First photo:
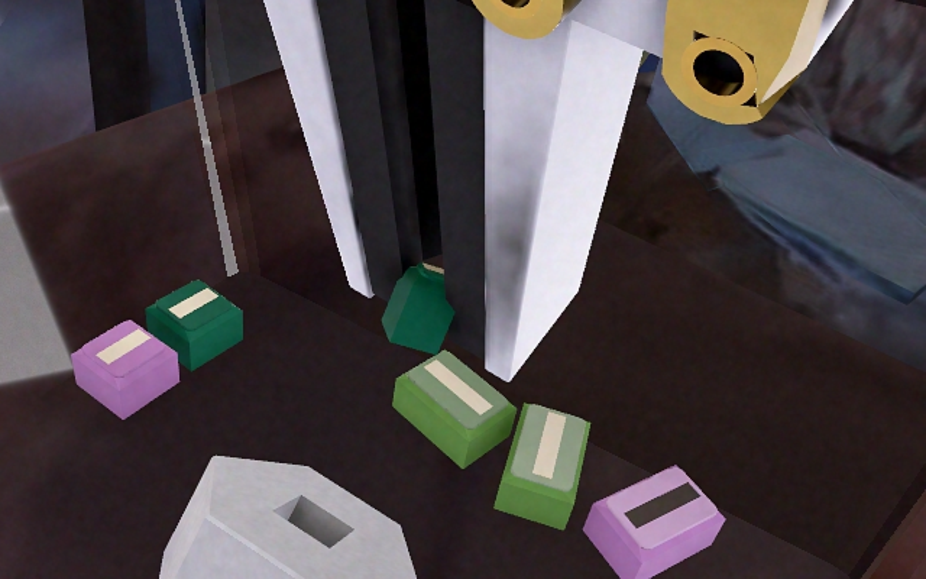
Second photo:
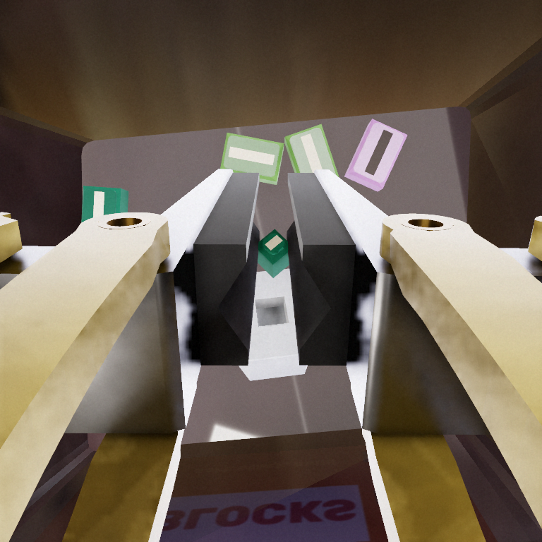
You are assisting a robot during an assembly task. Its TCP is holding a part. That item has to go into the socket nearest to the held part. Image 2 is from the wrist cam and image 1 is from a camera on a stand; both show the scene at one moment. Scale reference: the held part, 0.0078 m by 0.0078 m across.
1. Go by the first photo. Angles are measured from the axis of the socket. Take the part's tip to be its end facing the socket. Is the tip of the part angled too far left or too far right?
Too far right
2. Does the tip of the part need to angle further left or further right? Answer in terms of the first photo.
Further left
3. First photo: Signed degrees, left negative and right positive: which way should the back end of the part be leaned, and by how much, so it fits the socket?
+5°
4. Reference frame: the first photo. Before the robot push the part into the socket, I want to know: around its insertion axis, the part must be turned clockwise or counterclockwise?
Clockwise
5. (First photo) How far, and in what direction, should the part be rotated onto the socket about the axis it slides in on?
35 degrees clockwise
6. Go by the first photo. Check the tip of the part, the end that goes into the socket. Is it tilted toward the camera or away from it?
Away from it
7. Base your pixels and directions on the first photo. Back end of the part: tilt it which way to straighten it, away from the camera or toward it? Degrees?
Away from the camera, 9°
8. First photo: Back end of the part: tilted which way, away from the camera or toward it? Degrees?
Toward the camera, 9°
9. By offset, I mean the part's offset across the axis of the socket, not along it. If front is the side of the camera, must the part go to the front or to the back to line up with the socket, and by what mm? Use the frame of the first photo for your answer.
To the back, 1.7 mm.
